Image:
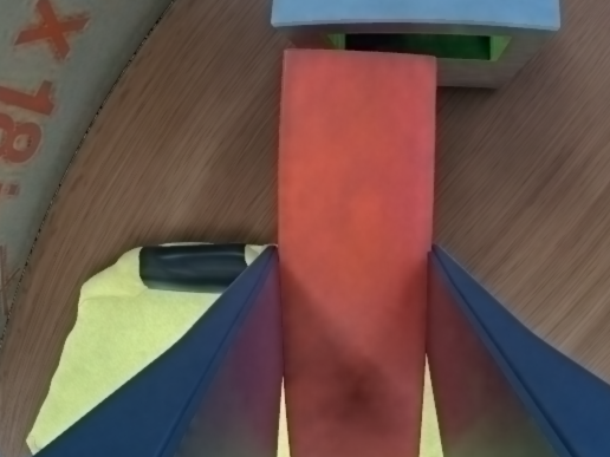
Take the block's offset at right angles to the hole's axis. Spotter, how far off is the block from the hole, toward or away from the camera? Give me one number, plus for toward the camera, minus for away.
+3 mm
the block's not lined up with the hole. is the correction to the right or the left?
to the right
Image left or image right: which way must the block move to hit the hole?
Image right
